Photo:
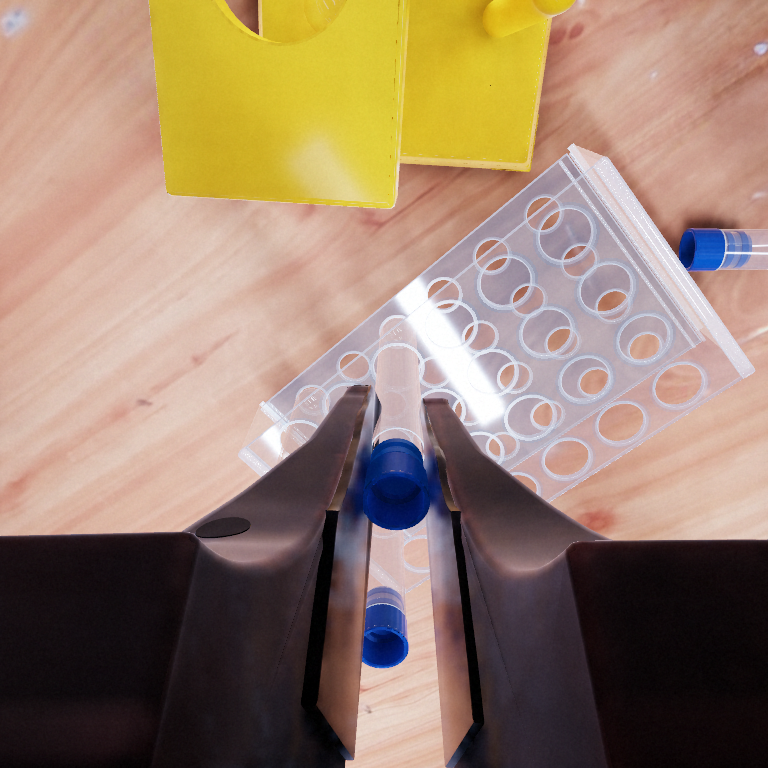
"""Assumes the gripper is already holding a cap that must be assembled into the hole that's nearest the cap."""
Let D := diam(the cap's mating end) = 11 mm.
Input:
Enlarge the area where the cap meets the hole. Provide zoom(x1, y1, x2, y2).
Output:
zoom(320, 400, 440, 520)
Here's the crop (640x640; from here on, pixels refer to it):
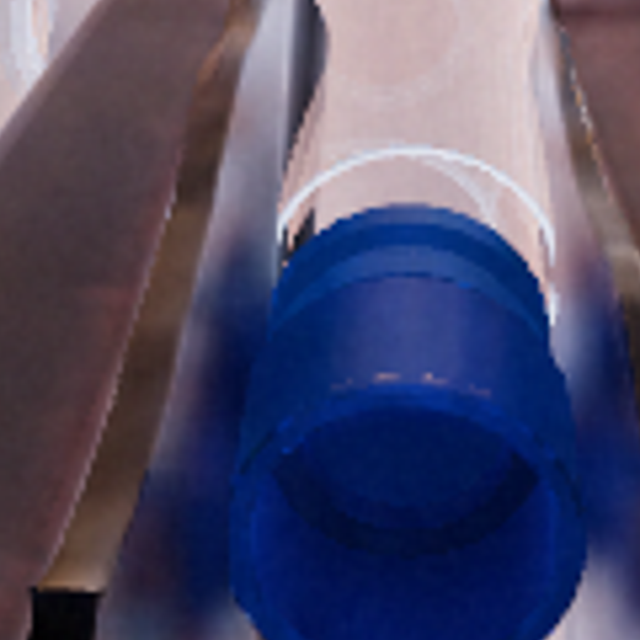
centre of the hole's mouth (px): (412,277)
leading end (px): (408,308)
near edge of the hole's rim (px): (415,154)
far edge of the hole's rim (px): (410,395)
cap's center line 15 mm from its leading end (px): (404,518)
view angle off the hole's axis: 31.9 deg
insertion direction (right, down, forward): [0.03, -0.44, 0.90]
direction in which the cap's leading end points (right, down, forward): [0.03, -0.39, 0.92]
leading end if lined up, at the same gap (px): (412,321)
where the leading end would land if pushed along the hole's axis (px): (409,264)
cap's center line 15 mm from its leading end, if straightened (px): (404,536)
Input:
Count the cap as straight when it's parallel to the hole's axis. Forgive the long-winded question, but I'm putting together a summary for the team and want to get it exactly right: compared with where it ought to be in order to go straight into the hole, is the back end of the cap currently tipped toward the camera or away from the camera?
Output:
Toward
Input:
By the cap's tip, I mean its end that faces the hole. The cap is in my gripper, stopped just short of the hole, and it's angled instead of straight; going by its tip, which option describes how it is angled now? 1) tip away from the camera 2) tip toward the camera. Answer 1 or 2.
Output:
1
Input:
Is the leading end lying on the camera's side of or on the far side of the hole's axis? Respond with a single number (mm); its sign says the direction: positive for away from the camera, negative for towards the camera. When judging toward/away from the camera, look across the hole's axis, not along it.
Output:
-1
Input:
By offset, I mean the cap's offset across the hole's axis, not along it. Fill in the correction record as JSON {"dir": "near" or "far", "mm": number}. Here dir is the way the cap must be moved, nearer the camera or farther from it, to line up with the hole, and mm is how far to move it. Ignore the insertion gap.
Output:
{"dir": "far", "mm": 1}
